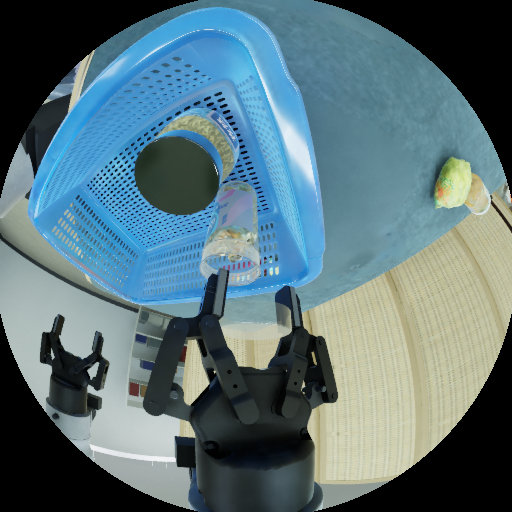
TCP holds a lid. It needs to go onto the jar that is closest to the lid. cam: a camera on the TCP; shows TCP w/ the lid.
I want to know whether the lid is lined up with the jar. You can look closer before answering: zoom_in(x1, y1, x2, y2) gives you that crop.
zoom_in(160, 210, 330, 380)
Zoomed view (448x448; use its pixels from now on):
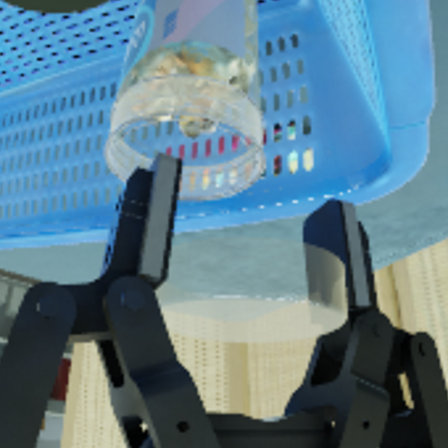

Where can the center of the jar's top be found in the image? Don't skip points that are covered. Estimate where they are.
[184, 163]

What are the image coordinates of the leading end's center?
[248, 274]

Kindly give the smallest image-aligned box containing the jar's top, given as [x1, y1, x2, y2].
[104, 114, 264, 201]

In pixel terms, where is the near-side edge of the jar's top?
[181, 113]

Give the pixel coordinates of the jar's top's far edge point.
[186, 201]

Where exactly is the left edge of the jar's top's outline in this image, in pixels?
[104, 160]

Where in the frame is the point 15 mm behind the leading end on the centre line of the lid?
[247, 324]

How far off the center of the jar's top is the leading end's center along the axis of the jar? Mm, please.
40.4 mm

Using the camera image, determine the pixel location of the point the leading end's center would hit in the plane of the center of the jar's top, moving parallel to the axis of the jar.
[246, 156]

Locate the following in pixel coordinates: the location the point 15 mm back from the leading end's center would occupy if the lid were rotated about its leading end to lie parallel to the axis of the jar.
[249, 325]

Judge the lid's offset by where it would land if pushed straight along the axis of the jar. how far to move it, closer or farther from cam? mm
farther, 5.7 mm

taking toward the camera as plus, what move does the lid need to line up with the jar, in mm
-5.7 mm

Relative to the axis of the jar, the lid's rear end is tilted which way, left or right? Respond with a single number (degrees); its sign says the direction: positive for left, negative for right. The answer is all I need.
2

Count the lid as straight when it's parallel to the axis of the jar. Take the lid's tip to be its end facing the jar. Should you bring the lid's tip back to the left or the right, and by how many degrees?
The left, 2°

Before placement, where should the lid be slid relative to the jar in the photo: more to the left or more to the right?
It should be slid more to the left.

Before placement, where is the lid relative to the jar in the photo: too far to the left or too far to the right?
It's too far to the right.

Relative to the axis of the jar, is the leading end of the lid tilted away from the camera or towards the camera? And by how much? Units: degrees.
0°
